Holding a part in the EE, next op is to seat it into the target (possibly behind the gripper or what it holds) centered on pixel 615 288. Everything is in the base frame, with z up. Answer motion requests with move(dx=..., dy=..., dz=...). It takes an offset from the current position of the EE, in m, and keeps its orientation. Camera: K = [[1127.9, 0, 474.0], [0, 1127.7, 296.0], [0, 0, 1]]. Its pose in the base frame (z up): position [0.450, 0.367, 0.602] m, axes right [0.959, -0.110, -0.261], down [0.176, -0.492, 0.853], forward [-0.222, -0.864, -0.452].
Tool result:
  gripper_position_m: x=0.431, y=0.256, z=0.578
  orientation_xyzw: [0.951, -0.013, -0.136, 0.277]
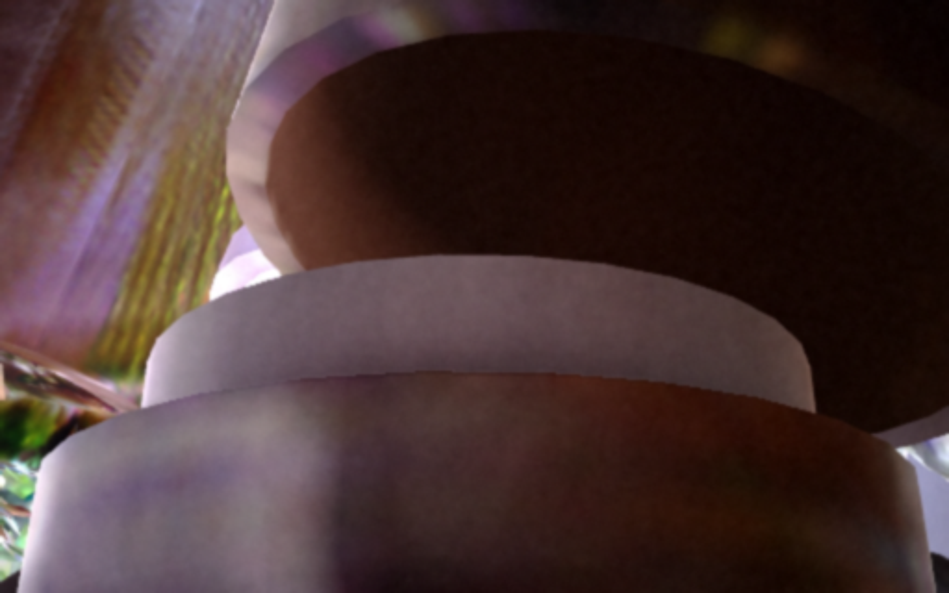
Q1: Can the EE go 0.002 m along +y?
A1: move(dx=0.000, dy=0.002, dz=0.000)
